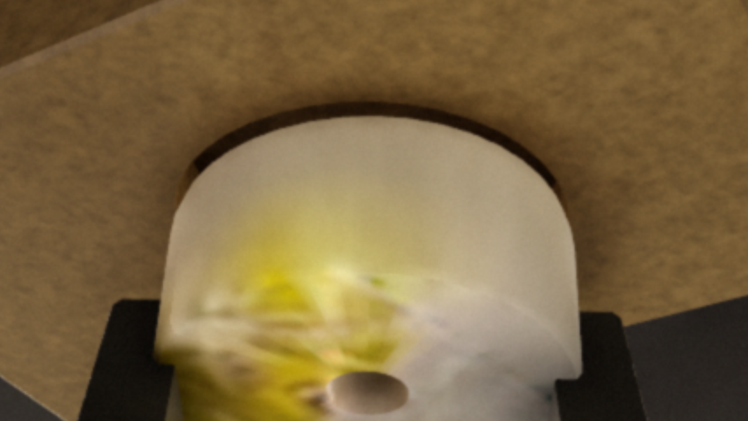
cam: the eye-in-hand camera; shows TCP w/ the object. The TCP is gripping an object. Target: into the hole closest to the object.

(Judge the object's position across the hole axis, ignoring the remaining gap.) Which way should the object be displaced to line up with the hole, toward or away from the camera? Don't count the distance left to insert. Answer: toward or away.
away

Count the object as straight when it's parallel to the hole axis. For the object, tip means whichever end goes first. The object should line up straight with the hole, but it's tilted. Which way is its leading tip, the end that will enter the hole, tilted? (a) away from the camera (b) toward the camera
a

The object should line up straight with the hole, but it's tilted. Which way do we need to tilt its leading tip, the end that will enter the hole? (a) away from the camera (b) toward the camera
b

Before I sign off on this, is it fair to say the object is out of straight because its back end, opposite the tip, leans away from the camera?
No
